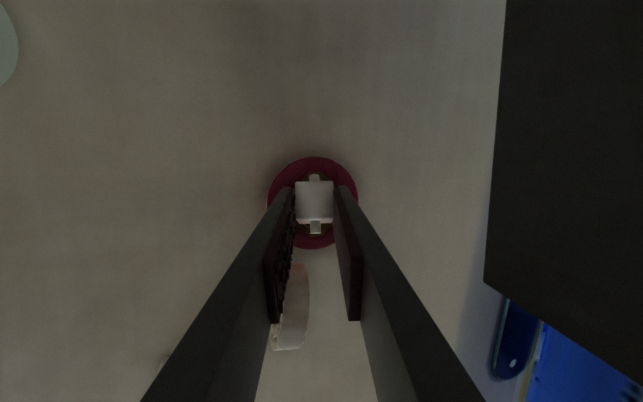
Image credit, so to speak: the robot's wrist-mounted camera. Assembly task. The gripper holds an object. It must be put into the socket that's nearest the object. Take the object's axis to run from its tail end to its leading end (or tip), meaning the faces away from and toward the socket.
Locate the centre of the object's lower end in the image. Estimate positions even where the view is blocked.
(315, 207)
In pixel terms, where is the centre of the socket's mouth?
(315, 204)
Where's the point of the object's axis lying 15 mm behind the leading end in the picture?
(314, 200)
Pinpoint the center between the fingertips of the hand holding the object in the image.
(314, 206)
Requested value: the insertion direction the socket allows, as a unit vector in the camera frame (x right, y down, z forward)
[-0.29, -0.16, 0.94]
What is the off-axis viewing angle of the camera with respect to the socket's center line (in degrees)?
18°
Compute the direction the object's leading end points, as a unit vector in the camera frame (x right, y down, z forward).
[-0.01, 0.24, 0.97]
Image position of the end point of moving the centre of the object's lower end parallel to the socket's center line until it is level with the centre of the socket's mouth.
(311, 204)
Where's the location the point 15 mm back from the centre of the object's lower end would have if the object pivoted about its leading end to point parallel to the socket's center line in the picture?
(323, 213)
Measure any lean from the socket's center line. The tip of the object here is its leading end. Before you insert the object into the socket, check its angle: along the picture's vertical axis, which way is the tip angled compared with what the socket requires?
Down
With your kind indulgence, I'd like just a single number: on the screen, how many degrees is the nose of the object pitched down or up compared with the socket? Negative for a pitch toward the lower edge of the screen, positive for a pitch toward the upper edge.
-24°
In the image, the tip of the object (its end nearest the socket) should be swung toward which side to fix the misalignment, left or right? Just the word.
left
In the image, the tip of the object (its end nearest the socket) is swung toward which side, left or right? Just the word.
right
